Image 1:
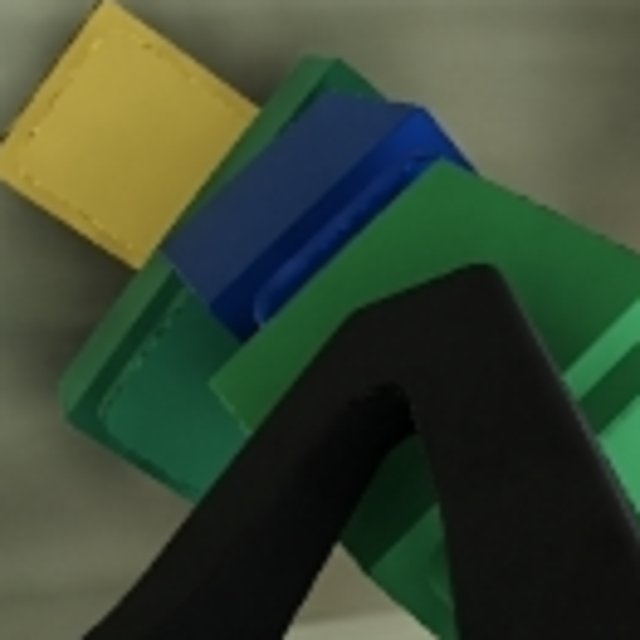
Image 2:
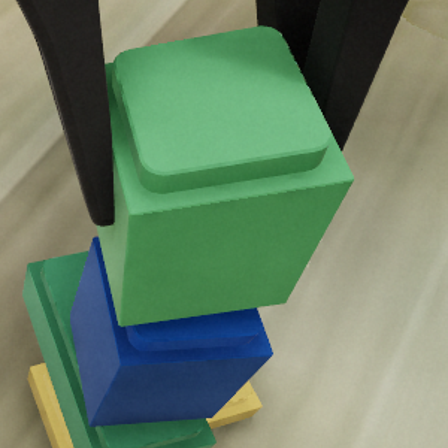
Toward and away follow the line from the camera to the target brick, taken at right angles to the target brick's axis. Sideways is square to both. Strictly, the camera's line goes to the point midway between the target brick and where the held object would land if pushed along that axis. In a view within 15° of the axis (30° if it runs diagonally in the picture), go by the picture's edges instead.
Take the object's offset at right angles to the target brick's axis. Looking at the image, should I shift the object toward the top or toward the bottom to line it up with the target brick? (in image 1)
Shift it toward the top of the image.
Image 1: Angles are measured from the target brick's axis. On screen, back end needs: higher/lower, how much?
Higher, 7°
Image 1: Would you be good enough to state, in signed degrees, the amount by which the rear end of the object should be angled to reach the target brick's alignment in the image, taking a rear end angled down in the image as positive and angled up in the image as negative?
-7°
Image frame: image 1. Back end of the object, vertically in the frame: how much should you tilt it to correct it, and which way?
7°, up
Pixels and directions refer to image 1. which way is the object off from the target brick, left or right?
left
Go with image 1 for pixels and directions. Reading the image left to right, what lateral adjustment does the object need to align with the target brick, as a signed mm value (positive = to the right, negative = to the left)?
+3 mm
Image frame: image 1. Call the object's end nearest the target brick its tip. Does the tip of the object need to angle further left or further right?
Further right
